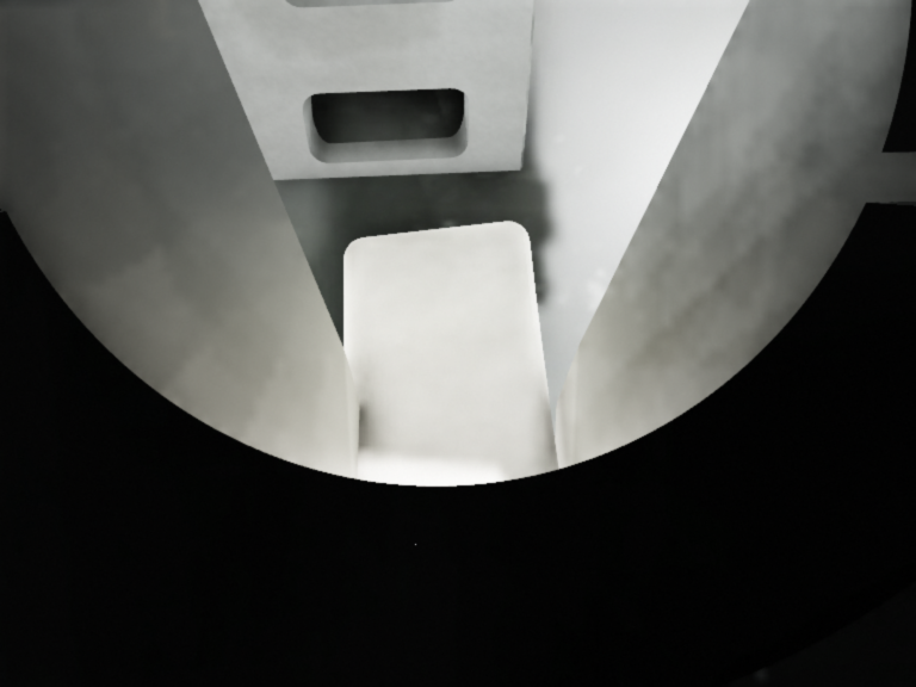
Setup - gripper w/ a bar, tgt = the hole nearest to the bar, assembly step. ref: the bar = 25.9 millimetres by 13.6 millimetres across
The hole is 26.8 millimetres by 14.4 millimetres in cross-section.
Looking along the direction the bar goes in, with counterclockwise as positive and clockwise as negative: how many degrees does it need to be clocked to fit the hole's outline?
-7°
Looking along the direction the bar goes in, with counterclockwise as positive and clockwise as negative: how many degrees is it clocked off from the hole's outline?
7°
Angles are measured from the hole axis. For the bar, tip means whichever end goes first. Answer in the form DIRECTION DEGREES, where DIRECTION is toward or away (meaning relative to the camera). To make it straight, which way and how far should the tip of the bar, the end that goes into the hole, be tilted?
away 8
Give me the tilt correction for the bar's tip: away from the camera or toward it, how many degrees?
Away from the camera, 8°
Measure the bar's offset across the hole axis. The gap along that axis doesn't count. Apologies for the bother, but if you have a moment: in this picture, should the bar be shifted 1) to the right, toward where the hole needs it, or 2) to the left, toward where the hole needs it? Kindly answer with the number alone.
2
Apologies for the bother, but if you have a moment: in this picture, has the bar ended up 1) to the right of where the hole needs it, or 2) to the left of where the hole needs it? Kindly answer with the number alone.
1
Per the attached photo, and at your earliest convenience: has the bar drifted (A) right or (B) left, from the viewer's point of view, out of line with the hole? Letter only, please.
A
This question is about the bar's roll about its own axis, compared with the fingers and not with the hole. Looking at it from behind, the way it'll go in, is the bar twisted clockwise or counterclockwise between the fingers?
counterclockwise
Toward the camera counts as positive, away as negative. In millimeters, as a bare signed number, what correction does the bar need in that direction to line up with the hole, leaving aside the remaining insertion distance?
-1.8
